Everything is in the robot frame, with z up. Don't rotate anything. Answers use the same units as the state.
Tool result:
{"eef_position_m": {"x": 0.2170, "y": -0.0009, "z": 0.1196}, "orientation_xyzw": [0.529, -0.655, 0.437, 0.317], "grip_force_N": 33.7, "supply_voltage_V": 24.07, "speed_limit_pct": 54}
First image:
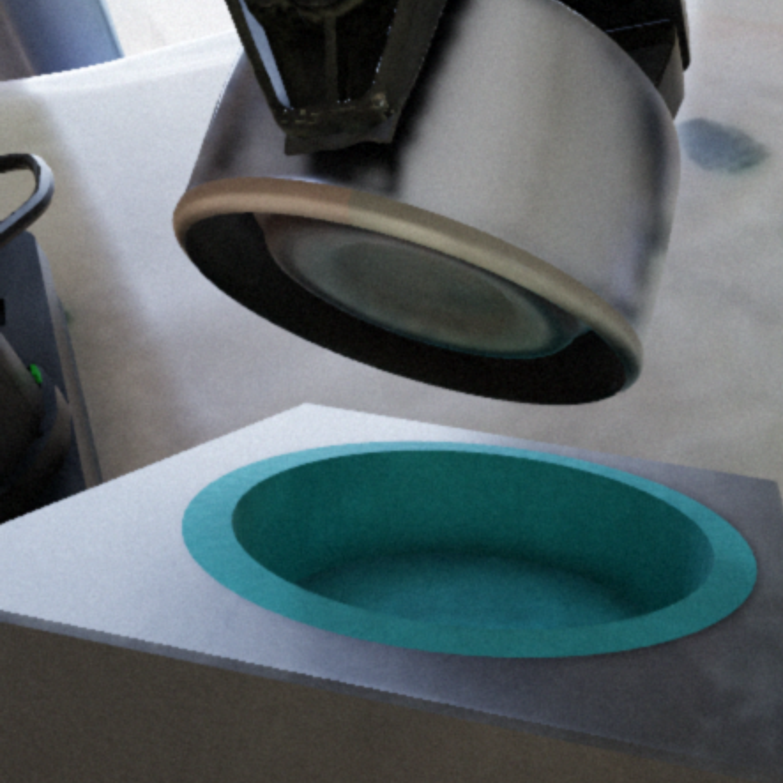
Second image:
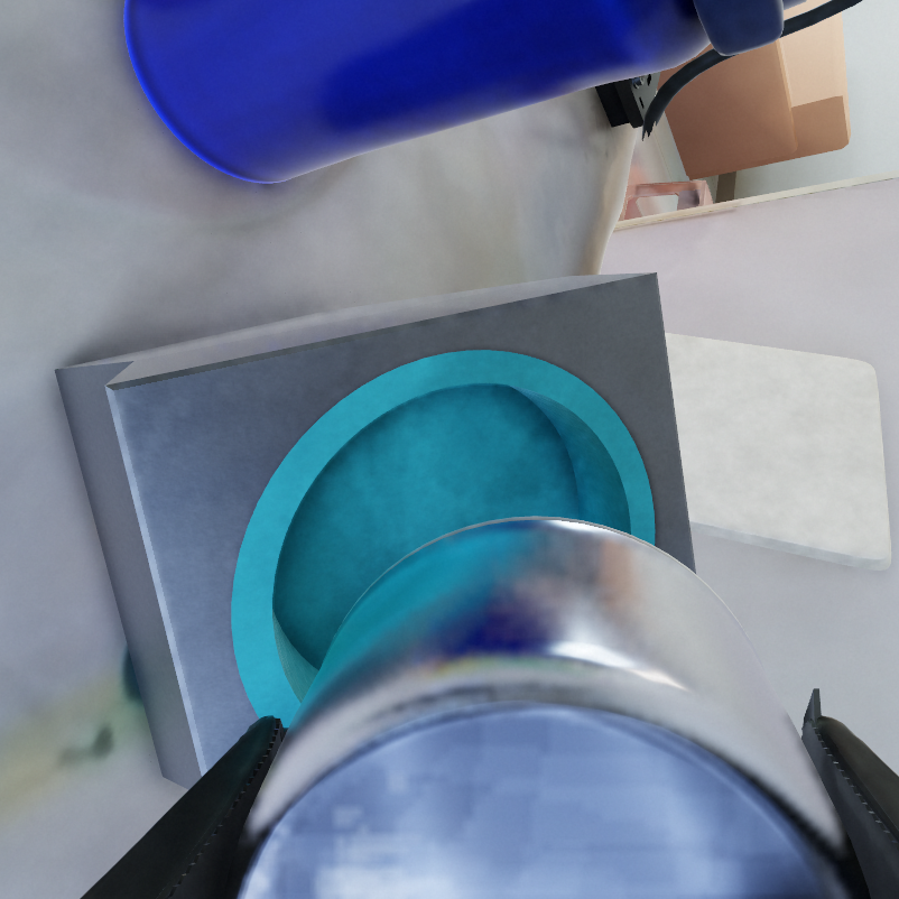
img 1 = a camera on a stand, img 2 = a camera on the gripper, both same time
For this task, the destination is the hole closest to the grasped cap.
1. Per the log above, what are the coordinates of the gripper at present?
{"x": 0.2170, "y": -0.0009, "z": 0.1196}
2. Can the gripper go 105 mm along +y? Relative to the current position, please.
{"x": 0.0000, "y": 0.1050, "z": 0.0000}
